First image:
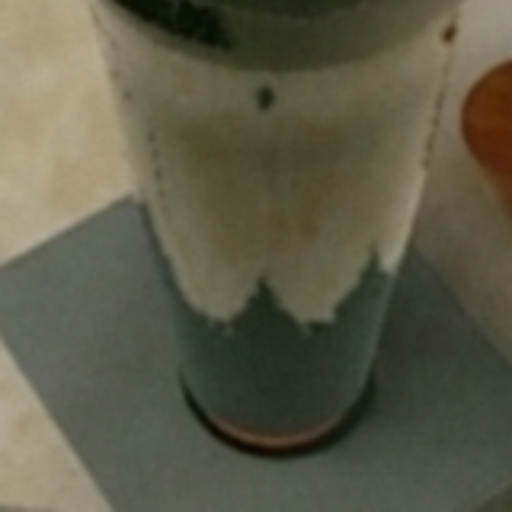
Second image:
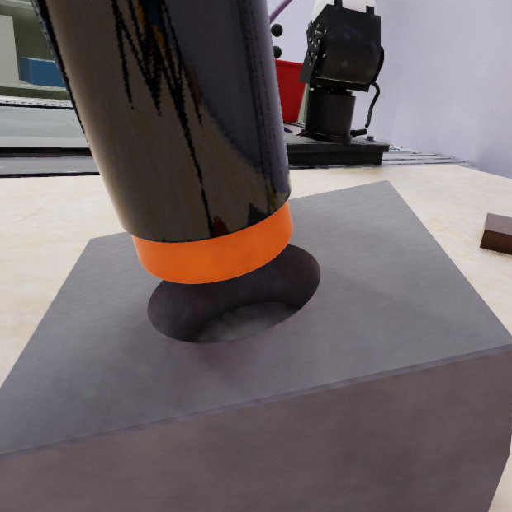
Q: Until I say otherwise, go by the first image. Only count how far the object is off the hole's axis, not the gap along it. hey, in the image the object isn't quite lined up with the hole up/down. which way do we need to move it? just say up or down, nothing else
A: up
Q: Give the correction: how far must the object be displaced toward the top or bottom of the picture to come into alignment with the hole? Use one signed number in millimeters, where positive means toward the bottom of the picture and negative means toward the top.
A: -2 mm
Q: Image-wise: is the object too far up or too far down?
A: Too far down
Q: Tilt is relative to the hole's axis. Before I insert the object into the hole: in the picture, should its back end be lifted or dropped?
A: Dropped
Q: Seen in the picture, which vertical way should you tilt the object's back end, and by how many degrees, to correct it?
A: Down, 3°
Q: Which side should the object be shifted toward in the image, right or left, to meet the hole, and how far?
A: Right, 1 mm
